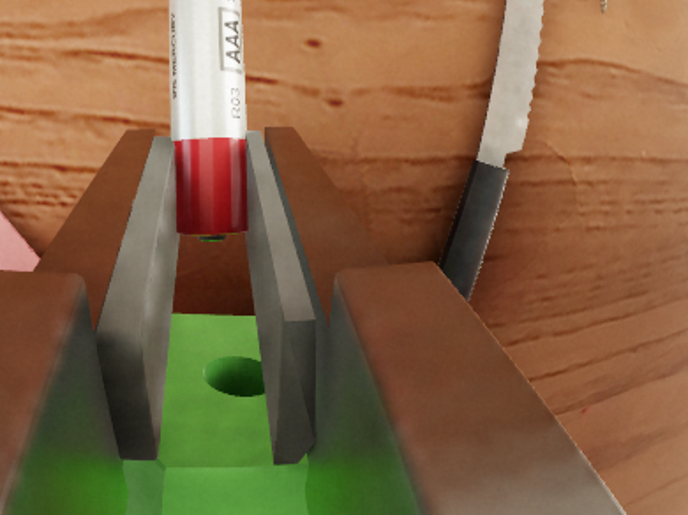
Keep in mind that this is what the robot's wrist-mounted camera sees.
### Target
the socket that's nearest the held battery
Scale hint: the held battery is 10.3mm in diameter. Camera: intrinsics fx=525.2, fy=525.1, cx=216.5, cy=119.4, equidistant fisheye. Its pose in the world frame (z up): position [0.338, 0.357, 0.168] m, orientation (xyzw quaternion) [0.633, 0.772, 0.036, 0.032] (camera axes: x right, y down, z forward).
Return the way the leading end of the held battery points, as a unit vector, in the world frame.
[0.95, 0.22, 0.23]
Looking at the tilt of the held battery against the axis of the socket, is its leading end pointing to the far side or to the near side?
near side
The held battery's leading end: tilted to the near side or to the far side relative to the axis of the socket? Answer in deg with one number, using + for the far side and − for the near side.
-13
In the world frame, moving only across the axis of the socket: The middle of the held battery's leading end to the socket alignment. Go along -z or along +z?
-z
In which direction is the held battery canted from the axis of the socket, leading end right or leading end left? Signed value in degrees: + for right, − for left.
8
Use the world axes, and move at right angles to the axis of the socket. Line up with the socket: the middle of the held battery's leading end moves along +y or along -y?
+y
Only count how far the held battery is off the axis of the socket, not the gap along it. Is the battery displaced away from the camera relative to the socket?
No
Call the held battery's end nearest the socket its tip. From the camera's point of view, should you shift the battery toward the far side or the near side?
The far side
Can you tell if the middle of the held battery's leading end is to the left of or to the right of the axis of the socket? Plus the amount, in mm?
left, 7 mm
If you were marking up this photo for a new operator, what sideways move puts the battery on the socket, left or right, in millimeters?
Right, 7 mm
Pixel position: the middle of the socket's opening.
[240, 375]
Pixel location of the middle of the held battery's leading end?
[212, 240]
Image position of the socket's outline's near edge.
[239, 396]
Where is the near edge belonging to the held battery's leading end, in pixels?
[208, 244]
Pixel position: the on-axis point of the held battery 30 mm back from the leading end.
[205, 24]
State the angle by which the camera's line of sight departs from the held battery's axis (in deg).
84°
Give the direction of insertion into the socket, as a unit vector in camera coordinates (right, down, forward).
[-0.10, 0.99, 0.10]
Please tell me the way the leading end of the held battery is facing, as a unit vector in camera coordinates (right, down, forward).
[0.03, 0.99, -0.13]
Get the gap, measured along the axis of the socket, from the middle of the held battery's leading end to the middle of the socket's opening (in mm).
29 mm
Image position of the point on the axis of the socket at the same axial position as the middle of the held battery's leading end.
[260, 220]
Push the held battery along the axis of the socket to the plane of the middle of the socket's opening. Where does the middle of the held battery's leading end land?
[194, 411]
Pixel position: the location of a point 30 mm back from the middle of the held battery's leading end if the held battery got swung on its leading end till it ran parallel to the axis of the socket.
[234, 14]
